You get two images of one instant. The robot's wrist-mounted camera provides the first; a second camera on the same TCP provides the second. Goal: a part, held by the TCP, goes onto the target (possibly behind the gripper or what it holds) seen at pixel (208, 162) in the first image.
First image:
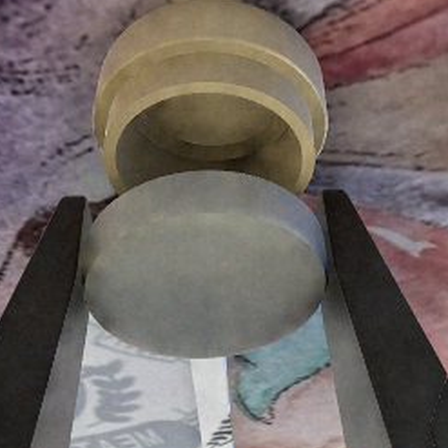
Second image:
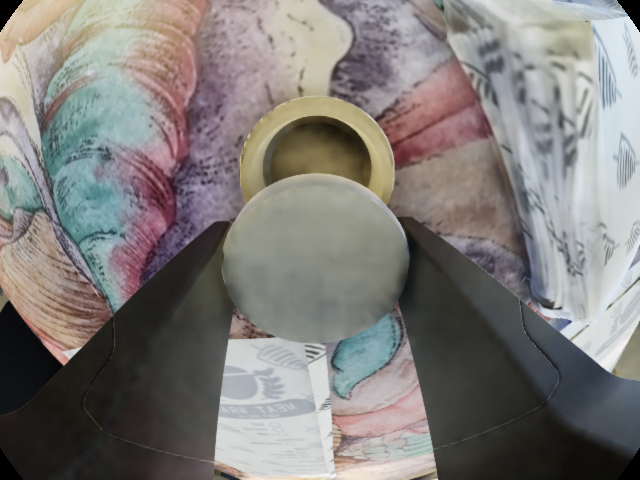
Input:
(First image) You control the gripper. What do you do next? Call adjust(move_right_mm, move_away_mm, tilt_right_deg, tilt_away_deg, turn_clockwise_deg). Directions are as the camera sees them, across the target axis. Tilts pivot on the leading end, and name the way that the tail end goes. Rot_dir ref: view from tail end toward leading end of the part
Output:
adjust(0.0, -16.4, -3, 1, 0)
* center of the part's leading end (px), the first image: (205, 250)
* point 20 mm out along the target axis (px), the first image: (204, 270)
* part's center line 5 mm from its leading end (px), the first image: (206, 276)
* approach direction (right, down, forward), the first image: [-0.01, -0.61, 0.79]
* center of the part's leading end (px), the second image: (315, 259)
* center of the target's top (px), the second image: (316, 183)
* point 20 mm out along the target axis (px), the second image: (315, 217)
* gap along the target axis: 4 mm
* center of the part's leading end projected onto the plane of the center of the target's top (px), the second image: (315, 250)
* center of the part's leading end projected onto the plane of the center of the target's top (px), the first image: (206, 229)
